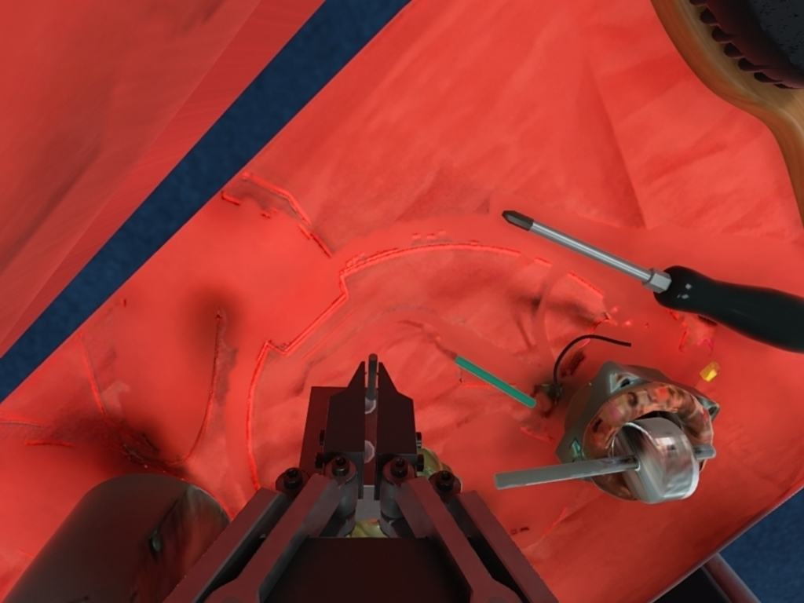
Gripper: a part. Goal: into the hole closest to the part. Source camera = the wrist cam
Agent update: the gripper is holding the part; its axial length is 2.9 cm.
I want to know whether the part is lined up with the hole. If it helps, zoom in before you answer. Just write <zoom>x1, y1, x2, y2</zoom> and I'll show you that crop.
<zoom>330, 330, 440, 440</zoom>
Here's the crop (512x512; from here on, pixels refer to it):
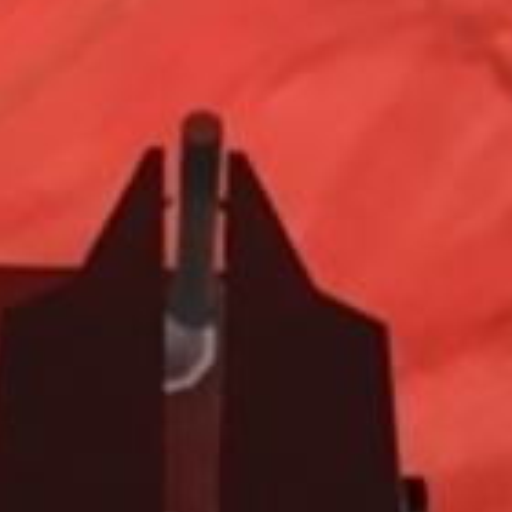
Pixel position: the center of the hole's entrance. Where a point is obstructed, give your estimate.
(158, 344)
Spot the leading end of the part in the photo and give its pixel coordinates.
(193, 313)
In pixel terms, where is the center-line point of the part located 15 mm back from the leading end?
(197, 220)
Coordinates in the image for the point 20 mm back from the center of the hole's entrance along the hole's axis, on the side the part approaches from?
(158, 224)
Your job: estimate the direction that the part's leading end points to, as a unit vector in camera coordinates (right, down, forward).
[-0.07, 0.73, 0.68]
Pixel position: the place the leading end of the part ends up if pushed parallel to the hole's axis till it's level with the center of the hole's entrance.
(192, 362)
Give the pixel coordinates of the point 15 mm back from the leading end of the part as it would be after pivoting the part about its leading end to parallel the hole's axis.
(195, 220)
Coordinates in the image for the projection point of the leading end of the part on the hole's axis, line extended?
(158, 295)
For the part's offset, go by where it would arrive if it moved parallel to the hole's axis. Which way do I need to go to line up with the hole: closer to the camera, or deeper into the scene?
Deeper into the scene.
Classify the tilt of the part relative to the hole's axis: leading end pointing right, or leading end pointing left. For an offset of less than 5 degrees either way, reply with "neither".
neither
